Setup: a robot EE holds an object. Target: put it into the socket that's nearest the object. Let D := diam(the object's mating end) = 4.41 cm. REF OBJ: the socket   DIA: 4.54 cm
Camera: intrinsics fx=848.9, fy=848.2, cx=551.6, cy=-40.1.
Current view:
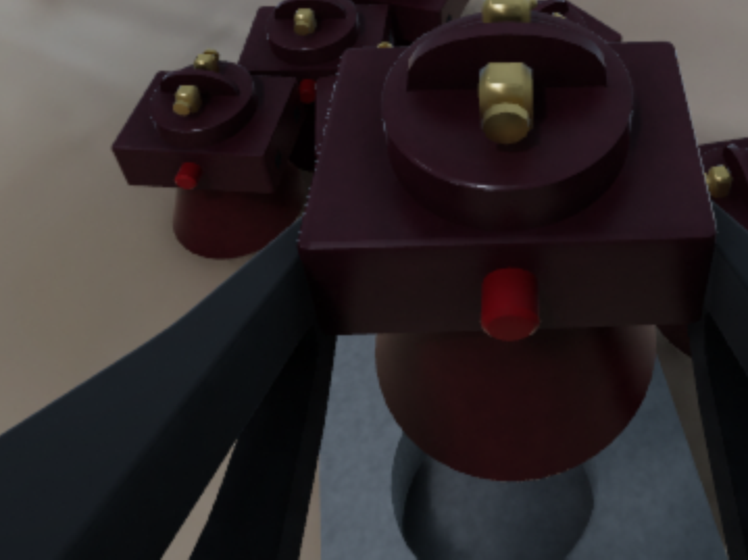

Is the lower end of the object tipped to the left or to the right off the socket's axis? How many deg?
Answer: 0°
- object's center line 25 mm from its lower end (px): x=513, y=236
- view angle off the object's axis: 30°
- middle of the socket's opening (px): x=495, y=468
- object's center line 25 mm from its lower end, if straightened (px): x=512, y=238
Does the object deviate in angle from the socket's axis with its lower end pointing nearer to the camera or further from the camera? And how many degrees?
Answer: 1° nearer
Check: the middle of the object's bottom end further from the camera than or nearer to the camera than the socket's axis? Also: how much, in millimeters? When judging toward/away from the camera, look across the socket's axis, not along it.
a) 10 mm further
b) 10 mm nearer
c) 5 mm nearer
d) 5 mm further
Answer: b
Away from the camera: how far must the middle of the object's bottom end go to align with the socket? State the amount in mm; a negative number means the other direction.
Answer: 10
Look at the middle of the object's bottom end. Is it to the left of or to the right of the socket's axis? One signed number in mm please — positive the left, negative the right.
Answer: -6
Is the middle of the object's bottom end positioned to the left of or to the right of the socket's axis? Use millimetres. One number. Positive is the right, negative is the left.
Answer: 6
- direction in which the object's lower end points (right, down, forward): [-0.01, 0.81, 0.59]
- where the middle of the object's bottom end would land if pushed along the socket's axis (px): x=524, y=518
